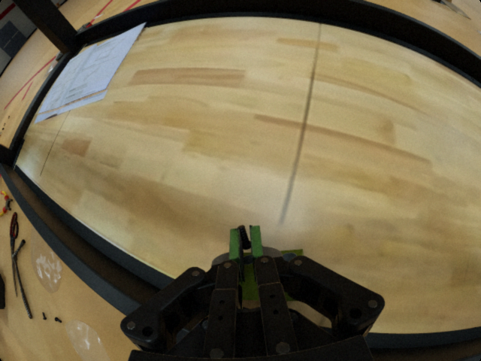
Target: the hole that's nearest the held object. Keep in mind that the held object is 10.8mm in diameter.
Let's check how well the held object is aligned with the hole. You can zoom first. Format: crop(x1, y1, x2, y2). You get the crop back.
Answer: crop(210, 210, 310, 310)
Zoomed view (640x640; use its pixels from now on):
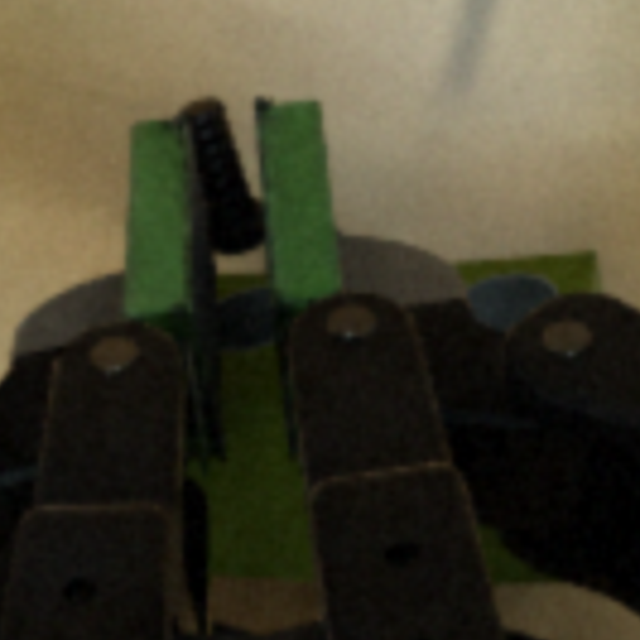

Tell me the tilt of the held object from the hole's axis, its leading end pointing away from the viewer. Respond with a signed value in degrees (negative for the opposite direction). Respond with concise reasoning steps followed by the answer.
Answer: If it were straight, the held object would be seen about 58° from end-on
It's seen about 63° from end-on
Its rear end leans 63 - 58 = 5° away from the viewer, so its leading end points toward the viewer
=> -5
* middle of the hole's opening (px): [249, 318]
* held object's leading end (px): [243, 244]
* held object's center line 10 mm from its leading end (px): [221, 174]
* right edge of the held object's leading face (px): [279, 232]
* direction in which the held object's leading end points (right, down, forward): [0.28, 0.95, 0.14]
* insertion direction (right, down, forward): [0.27, 0.94, 0.23]
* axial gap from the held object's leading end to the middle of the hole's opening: 10.9 mm
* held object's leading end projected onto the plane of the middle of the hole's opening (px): [264, 311]
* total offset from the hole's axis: 2.2 mm
